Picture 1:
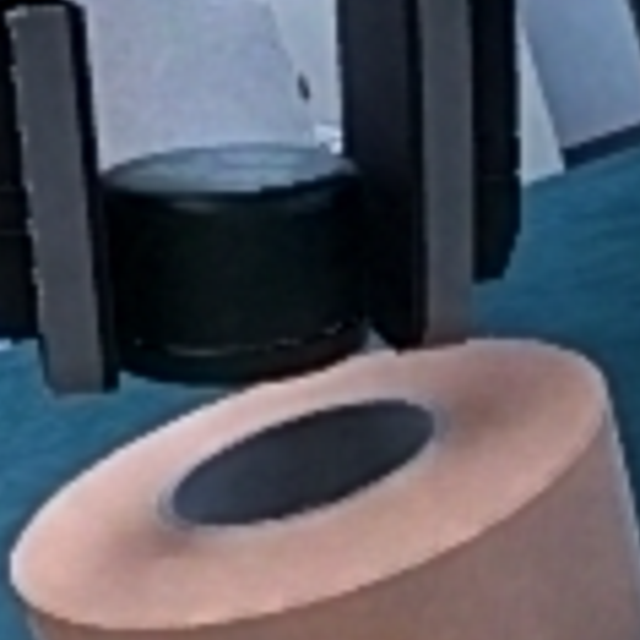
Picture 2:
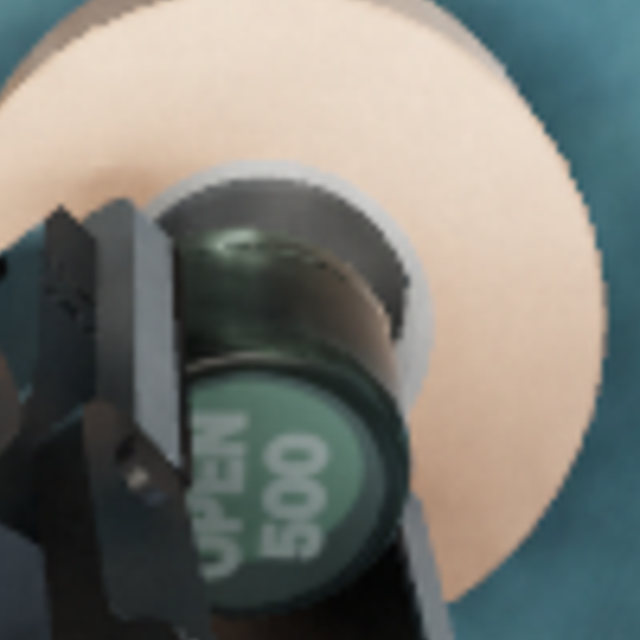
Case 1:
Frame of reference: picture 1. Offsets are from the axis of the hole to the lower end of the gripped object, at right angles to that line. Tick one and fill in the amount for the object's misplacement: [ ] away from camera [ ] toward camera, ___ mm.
Toward camera, 1.5 mm
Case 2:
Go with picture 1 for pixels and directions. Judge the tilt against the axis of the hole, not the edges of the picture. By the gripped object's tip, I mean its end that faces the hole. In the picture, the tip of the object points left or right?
left
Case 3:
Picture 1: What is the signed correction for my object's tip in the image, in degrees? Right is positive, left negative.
15°
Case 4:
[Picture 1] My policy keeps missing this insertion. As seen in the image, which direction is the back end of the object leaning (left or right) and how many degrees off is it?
Right, 15 degrees
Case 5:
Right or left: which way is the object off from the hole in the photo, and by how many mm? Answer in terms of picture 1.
Left, 3.0 mm
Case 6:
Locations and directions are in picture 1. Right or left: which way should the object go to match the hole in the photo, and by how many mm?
Right, 3.0 mm
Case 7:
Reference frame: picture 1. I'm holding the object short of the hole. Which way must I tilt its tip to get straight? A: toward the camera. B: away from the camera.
A
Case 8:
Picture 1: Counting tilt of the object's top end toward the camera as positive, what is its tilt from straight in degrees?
6°
